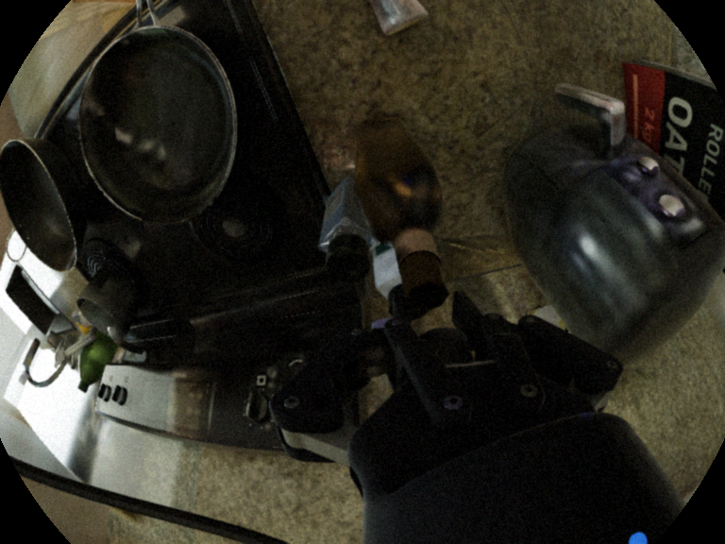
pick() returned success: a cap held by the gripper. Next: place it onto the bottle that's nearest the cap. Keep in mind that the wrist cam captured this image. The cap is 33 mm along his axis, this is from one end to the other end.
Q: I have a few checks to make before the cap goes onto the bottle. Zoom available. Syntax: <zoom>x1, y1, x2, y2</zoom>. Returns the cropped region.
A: <zoom>400, 250, 520, 370</zoom>
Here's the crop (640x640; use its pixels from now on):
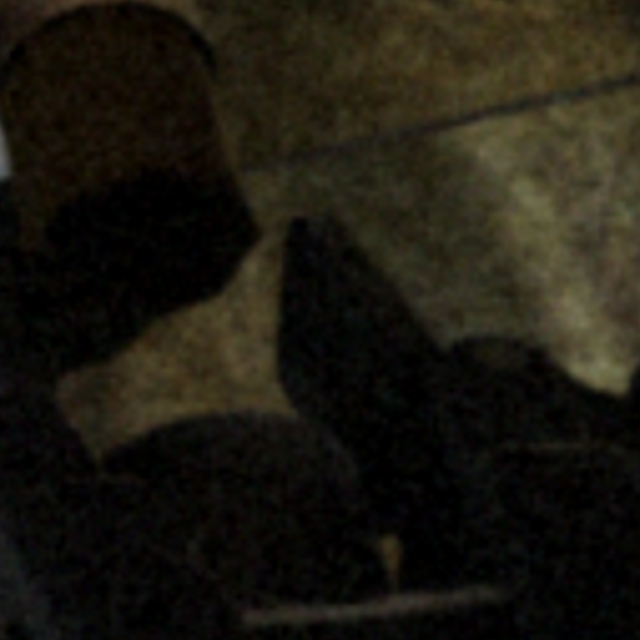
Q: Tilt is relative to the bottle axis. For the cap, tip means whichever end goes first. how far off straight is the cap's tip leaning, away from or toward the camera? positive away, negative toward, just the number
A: +6°
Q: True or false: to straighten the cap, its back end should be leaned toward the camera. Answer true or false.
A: false
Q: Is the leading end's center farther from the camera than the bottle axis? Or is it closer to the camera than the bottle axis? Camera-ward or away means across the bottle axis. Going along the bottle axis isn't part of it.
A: farther
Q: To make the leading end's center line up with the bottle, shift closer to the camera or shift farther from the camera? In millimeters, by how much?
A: closer, 10.3 mm
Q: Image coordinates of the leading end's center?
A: (207, 504)
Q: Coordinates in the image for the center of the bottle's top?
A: (145, 250)
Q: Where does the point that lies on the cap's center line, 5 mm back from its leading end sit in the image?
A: (215, 543)
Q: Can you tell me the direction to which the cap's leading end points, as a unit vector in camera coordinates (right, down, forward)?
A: [0.02, -0.60, 0.80]
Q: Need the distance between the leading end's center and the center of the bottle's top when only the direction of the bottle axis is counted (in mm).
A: 25.7 mm
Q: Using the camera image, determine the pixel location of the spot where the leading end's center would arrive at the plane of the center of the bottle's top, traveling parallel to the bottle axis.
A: (162, 308)
